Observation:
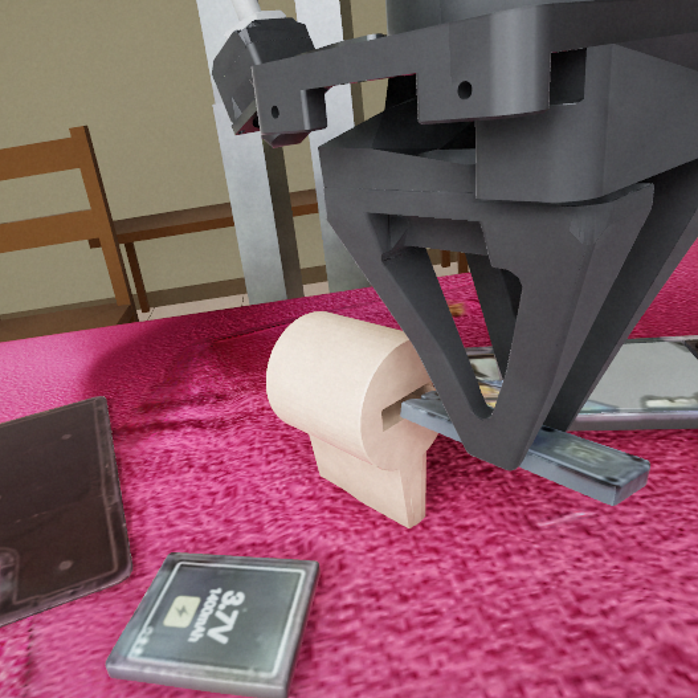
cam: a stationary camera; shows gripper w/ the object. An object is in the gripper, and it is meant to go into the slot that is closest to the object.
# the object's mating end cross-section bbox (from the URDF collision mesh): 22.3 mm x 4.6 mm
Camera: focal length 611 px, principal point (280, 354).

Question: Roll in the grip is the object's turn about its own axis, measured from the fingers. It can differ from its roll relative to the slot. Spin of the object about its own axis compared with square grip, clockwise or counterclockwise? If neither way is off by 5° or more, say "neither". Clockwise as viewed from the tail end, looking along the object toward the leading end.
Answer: clockwise
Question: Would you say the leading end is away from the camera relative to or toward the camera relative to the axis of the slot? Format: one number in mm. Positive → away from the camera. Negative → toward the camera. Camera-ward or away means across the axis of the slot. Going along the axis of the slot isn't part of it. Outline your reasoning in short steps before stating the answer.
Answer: Leading end at (417, 400), slot at (409, 404)
Gap along the axis ≈ 4.1 mm
Pushed straight in, it lands at (407, 397)
Its miss has a component of 3.9 px toward the camera
Scale that way ≈ 1.88 px/mm
Offset = 3.9 / 1.88 = 2.1 mm
Answer: -2.1
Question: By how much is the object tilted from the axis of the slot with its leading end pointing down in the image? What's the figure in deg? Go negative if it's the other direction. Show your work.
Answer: Leading end at (417, 400)
50 mm back along its center line: (571, 458)
If it were straight, that would be at (572, 455)
The difference has a component of 3.0 px down in the image
At about 3.93 px/mm, that's 3.0 / 3.93 = 0.8 mm
Its tail end leans asin(0.8 / 50) = 1° that way, so its leading end points up in the image
Answer: -1
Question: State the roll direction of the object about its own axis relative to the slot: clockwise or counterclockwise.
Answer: clockwise
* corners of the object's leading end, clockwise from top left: (398, 399), (436, 388), (435, 402), (397, 413)
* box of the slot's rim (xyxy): [381, 382, 434, 431]
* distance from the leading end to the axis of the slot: 3.0 mm
